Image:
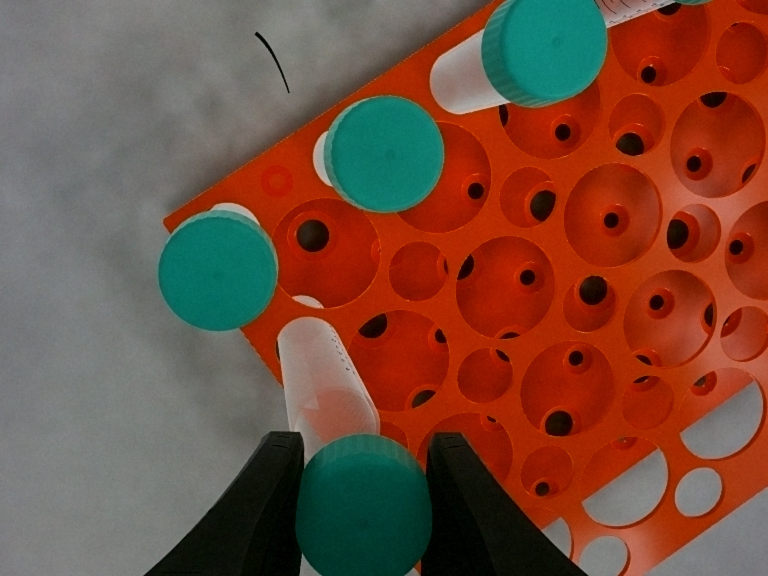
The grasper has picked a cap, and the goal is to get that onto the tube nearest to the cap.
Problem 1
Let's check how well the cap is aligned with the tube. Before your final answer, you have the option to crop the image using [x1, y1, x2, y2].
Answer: [220, 246, 550, 576]
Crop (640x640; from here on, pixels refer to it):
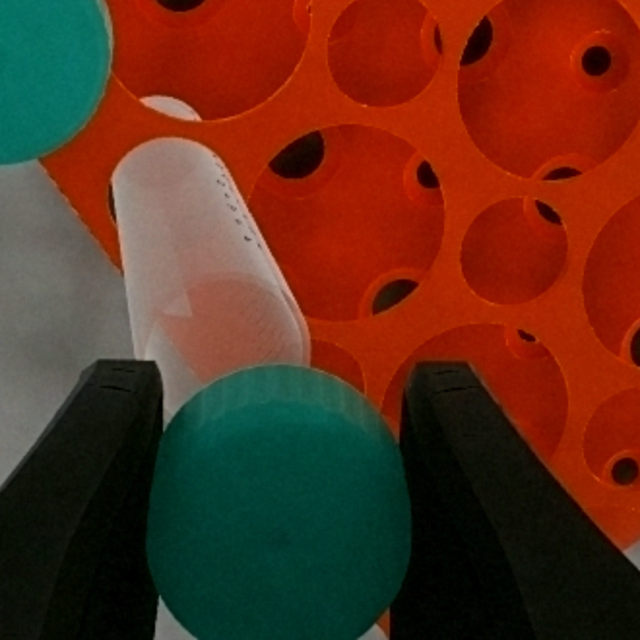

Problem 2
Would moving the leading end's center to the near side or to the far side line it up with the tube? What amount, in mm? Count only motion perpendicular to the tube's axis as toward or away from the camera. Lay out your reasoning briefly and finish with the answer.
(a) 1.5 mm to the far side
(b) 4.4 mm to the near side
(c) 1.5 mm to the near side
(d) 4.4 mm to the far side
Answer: Leading end at (277, 490), tube at (224, 356)
Gap along the axis ≈ 20.1 mm
Pushed straight on, it lands at (249, 394)
Its miss has a component of 43.4 px to the far side
Scale that way ≈ 9.76 px/mm
Offset = 43.4 / 9.76 = 4.4 mm
Final answer: b

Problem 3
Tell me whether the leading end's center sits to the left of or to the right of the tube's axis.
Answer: Right

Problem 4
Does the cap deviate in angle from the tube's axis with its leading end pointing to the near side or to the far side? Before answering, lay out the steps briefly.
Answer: Leading end at (277, 490)
10 mm back along its center line: (279, 535)
If it were straight, that would be at (296, 551)
The difference has a component of 18.9 px to the near side
At about 12.13 px/mm, that's 18.9 / 12.13 = 1.6 mm
Its back end leans asin(1.6 / 10) = 9° that way, so its leading end points to the far side
Final answer: Far side
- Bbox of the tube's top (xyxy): [136, 271, 311, 439]
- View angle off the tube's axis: 22°
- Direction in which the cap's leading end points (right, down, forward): [-0.04, -0.04, 1.00]
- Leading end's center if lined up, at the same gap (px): (249, 446)
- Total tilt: 10°
